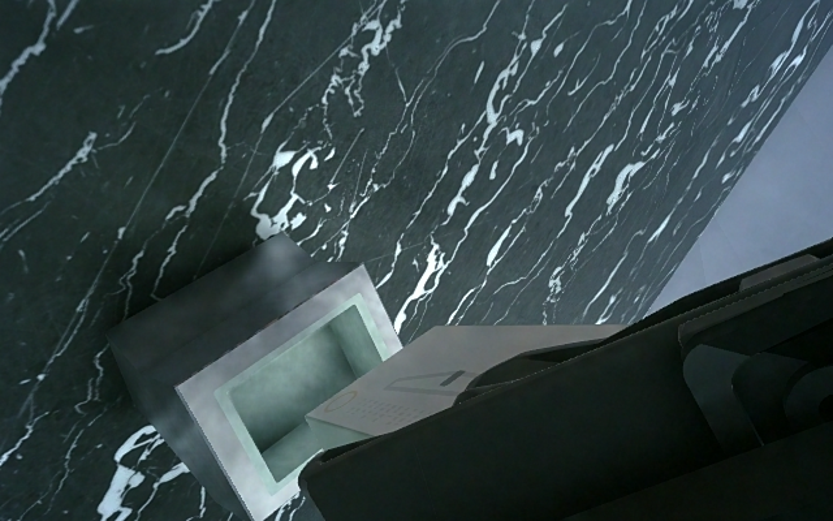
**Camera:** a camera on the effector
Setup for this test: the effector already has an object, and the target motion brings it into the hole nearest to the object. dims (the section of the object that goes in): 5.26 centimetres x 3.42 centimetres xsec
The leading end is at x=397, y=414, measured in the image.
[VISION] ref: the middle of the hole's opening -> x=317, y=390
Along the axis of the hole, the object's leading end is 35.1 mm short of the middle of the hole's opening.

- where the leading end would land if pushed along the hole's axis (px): x=341, y=399

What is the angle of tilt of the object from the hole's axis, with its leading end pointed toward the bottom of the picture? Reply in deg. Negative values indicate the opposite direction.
0.8
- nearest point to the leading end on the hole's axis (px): x=371, y=405

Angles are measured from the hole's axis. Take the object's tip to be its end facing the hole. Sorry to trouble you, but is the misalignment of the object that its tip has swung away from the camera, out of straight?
Yes

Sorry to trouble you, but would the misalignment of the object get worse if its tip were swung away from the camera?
Yes
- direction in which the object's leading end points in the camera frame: [-0.44, 0.07, 0.90]
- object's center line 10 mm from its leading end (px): x=411, y=417
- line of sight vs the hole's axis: 29.8°

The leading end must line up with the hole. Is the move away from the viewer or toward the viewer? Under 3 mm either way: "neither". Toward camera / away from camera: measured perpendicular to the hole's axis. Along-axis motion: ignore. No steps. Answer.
toward

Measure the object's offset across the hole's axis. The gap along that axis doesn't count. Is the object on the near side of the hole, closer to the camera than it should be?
No
